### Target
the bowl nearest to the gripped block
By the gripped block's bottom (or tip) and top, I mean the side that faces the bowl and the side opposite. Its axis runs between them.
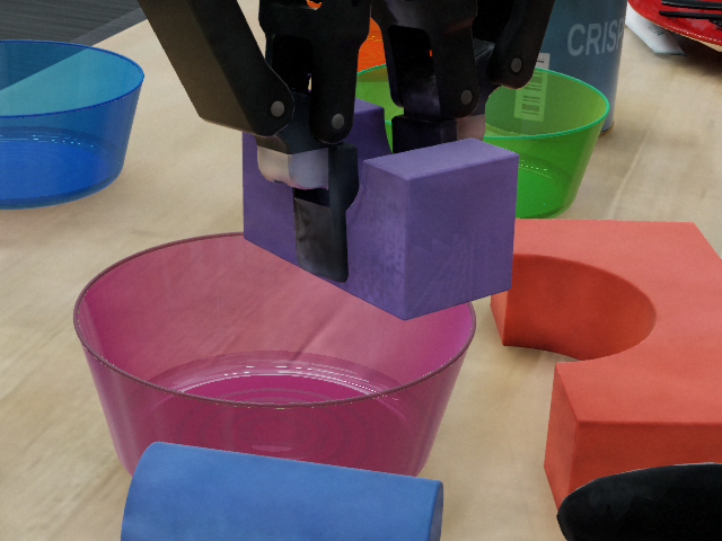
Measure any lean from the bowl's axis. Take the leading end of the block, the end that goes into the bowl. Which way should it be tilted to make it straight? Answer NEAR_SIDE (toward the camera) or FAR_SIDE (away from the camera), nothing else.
FAR_SIDE

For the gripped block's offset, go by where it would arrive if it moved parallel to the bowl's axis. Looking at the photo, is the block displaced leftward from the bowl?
No

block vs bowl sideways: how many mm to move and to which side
26.9 mm, left

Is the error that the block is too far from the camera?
No

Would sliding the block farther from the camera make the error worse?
No
